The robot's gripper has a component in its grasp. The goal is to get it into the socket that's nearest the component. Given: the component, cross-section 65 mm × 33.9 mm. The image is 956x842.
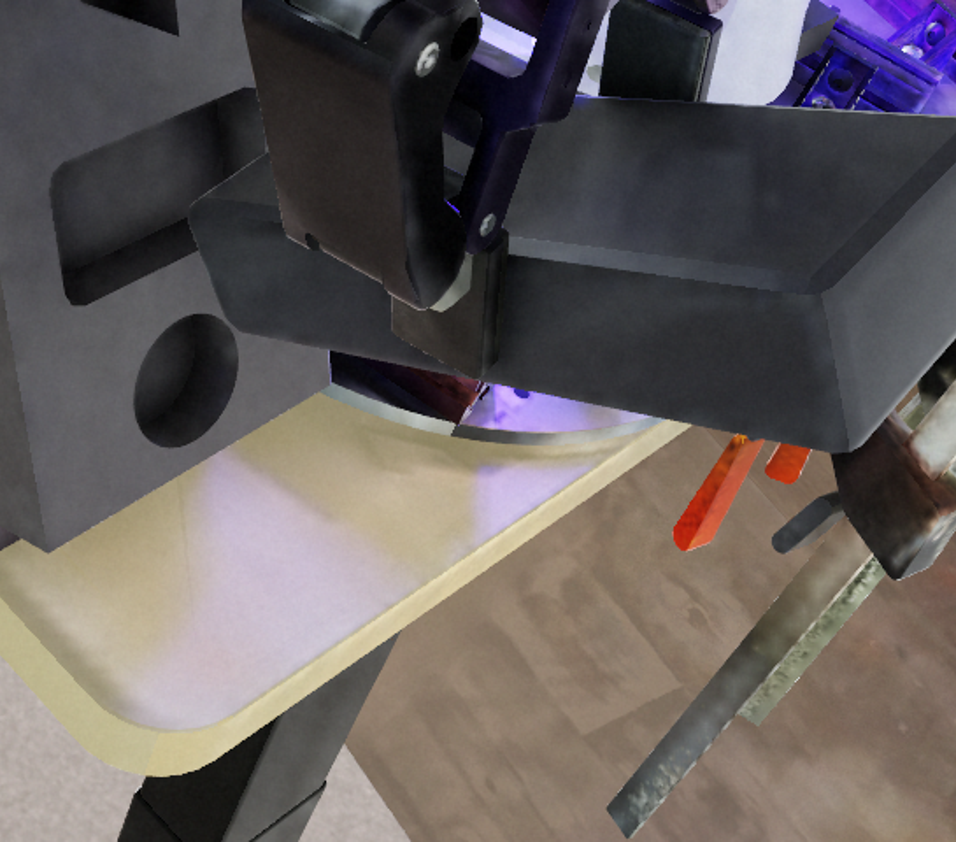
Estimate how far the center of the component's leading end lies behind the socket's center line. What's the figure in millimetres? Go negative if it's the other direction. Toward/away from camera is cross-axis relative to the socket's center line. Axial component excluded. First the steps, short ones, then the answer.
Leading end at (295, 203), socket at (166, 194)
Gap along the axis ≈ 32.6 mm
Pushed straight in, it lands at (198, 168)
Its miss has a component of 21.6 px away from the viewer
Scale that way ≈ 2.92 px/mm
Offset = 21.6 / 2.92 = 7.4 mm
Final answer: +7.4
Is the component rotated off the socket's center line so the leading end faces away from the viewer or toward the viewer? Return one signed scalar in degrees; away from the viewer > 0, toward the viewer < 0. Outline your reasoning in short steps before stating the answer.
Leading end at (295, 203)
50 mm back along its center line: (455, 223)
If it were straight, that would be at (462, 261)
The difference has a component of 16.5 px toward the viewer
At about 2.66 px/mm, that's 16.5 / 2.66 = 6.2 mm
Its rear end leans asin(6.2 / 50) = 7° that way, so its leading end points away from the viewer
Final answer: +7
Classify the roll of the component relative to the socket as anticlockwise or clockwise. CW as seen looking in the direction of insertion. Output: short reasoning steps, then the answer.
Across its leading end, its midline runs from (274, 143) to (315, 260)
Matched to the socket, that would run from (281, 138) to (308, 265)
So it's rolled about 9° anticlockwise
Final answer: anticlockwise
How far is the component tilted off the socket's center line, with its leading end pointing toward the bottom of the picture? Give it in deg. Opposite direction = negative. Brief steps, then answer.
Leading end at (295, 203)
50 mm back along its center line: (455, 223)
If it were straight, that would be at (462, 261)
The difference has a component of 33.5 px toward the top of the picture
At about 4.69 px/mm, that's 33.5 / 4.69 = 7.1 mm
Its rear end leans asin(7.1 / 50) = 8° that way, so its leading end points toward the bottom of the picture
Final answer: +8
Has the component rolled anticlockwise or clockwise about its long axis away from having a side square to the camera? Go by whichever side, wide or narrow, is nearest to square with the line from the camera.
anticlockwise
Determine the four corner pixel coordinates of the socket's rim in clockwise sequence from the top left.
(45, 169), (260, 80), (270, 215), (67, 314)
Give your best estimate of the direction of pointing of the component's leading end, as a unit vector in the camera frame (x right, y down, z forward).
[-0.73, -0.17, 0.67]
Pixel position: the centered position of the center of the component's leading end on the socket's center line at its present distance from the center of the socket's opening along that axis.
(263, 229)
